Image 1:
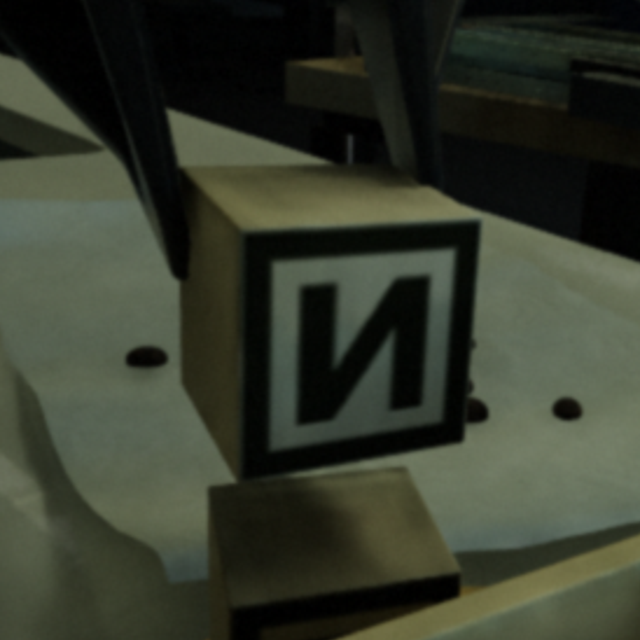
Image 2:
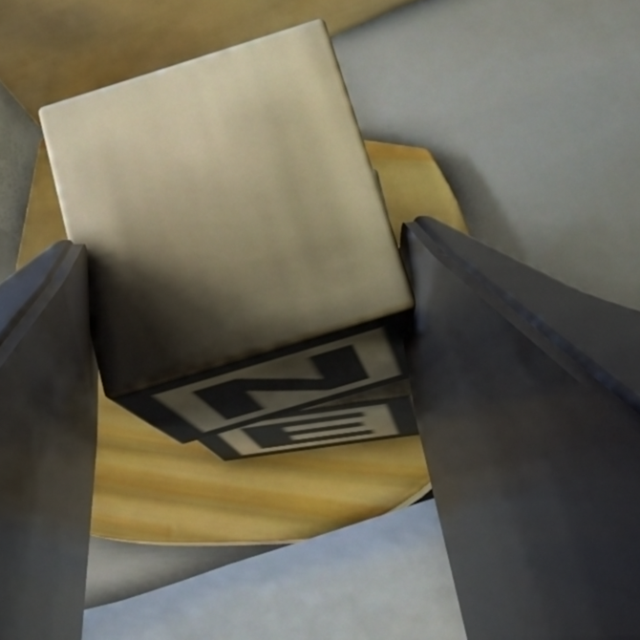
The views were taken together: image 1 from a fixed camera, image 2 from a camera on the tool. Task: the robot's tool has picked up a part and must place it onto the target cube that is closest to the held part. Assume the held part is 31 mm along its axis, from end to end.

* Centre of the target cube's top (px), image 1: [329, 524]
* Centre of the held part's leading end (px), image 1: [319, 414]
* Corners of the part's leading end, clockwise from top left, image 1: [180, 385], [381, 359], [465, 444], [237, 486]
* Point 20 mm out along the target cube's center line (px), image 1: [334, 391]
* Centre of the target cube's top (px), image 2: [277, 295]
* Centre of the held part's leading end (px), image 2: [270, 283]
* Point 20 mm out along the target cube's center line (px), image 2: [249, 251]
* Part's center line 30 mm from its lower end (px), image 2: [222, 202]
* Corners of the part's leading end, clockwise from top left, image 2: [119, 202], [356, 127], [435, 371], [179, 447]
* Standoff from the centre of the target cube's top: 16 mm
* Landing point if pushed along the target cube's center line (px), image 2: [290, 314]
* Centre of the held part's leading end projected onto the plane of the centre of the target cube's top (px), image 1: [316, 515]
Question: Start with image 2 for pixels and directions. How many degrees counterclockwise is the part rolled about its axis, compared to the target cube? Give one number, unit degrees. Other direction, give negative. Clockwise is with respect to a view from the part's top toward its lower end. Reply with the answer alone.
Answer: 8
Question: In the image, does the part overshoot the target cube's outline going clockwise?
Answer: No.
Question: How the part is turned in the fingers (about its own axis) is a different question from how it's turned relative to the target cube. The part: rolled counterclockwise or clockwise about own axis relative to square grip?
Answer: Counterclockwise
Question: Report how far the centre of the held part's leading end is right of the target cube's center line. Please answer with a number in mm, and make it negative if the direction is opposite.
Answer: 2
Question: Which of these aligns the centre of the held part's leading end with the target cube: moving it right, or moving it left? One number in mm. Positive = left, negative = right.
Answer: 2
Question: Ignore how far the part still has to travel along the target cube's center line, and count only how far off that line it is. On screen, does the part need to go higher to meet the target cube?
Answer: Yes
